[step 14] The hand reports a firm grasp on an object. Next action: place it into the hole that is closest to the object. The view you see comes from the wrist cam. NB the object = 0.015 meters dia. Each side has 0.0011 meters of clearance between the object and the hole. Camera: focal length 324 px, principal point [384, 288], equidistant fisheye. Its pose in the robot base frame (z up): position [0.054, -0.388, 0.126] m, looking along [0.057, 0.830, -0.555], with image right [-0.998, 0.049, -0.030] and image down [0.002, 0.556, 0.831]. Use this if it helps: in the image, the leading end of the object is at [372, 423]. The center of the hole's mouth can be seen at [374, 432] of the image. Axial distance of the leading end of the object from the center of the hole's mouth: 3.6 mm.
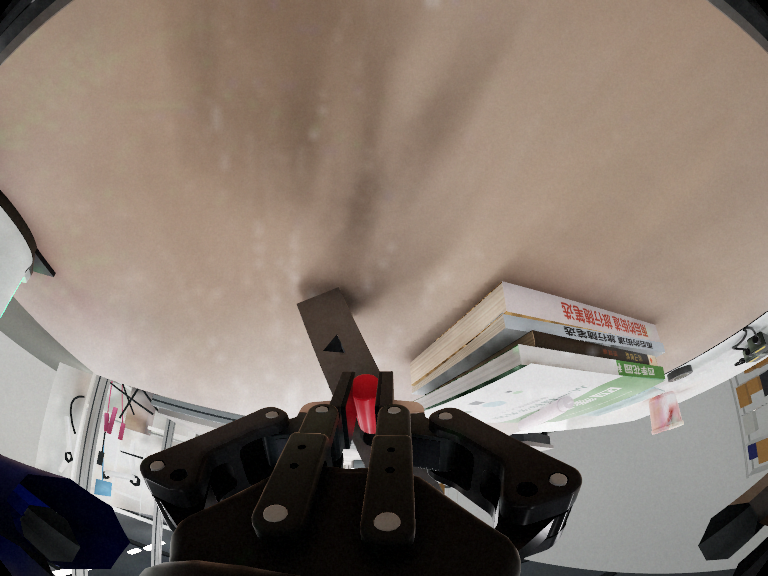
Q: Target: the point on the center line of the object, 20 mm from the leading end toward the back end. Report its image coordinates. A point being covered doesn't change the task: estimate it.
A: [369, 406]
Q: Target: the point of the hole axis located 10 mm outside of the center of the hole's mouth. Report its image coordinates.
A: [374, 429]
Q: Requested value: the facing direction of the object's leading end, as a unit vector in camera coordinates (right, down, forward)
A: [0.05, 0.76, 0.65]
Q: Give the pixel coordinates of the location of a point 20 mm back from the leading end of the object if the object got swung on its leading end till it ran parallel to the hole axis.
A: [370, 416]
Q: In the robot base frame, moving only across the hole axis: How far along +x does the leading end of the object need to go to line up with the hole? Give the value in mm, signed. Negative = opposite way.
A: -1.4
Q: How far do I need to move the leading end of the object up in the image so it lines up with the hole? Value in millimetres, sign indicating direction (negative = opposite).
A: -4.8
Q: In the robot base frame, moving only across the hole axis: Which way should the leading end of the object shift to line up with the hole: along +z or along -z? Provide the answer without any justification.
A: +z
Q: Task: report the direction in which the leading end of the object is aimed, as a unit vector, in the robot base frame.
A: [-0.01, 0.96, 0.27]
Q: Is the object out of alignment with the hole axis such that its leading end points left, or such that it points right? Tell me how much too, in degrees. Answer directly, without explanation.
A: 2 deg right
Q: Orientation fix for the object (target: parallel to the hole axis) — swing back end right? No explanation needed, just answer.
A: yes
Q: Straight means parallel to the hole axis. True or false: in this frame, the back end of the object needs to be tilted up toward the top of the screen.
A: False
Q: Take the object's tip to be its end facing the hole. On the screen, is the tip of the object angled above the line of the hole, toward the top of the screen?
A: No
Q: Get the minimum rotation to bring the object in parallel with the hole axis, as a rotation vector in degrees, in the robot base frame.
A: [-16, 0, -2]
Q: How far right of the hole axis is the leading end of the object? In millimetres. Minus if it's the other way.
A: -1.3
